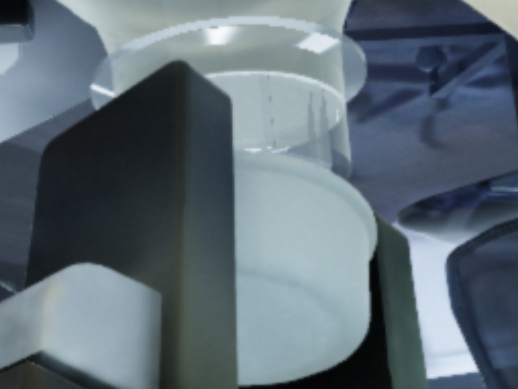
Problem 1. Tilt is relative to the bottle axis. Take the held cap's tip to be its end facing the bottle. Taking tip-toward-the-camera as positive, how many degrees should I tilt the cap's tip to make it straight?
18.6 degrees

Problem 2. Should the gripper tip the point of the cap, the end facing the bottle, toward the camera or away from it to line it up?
Toward the camera

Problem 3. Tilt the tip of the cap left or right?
Left

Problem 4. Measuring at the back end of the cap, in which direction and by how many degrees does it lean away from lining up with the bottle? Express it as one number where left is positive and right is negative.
+5.0°
